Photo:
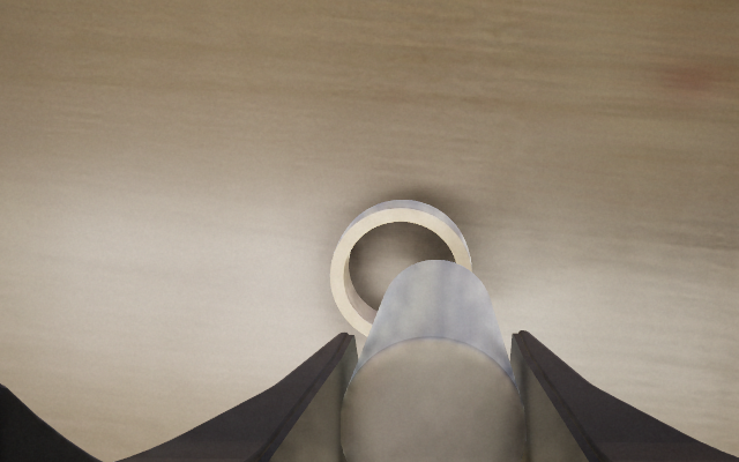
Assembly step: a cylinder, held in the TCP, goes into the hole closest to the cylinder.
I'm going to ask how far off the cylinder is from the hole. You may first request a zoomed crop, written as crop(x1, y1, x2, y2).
crop(310, 82, 690, 462)
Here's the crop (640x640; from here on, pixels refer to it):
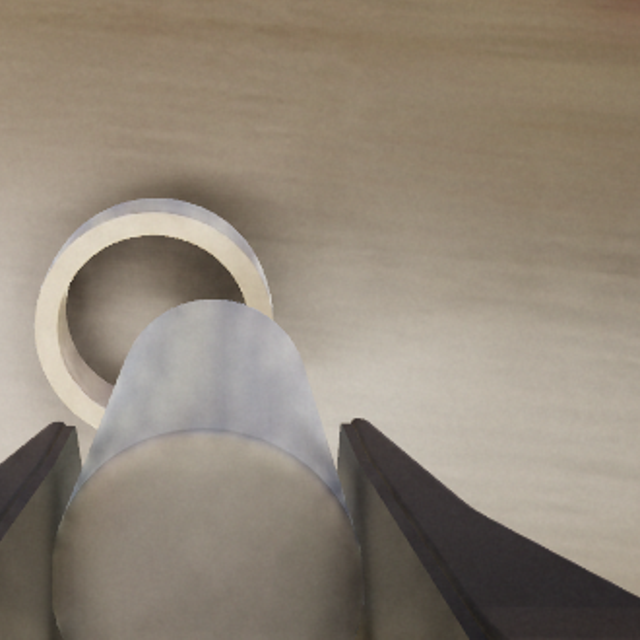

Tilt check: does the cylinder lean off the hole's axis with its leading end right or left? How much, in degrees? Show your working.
Leading end at (213, 391)
50 mm back along its center line: (211, 476)
If it were straight, that would be at (217, 513)
The difference has a component of 7.5 px left
At about 8.26 px/mm, that's 7.5 / 8.26 = 0.9 mm
Its tail end leans asin(0.9 / 50) = 1° that way, so its leading end points right
Answer: Right, 1 degree

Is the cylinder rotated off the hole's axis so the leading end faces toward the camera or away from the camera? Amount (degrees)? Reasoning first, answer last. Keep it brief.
If it were straight, the cylinder would be seen about 17° from end-on
It's seen about 12° from end-on
Its tail end leans 17 - 12 = 5° toward the camera, so its leading end points away from the camera
Answer: Away, 5 degrees

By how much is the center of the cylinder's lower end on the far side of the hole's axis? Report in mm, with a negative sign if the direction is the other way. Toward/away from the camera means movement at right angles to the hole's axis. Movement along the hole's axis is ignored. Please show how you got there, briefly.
Leading end at (213, 391), hole at (153, 329)
Gap along the axis ≈ 17.7 mm
Pushed straight in, it lands at (212, 359)
Its miss has a component of 26.8 px away from the camera
Scale that way ≈ 5.72 px/mm
Offset = 26.8 / 5.72 = 4.7 mm
Answer: 4.7

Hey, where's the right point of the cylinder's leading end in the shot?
(307, 396)

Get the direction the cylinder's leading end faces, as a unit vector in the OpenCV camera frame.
[0.09, -0.11, 0.99]
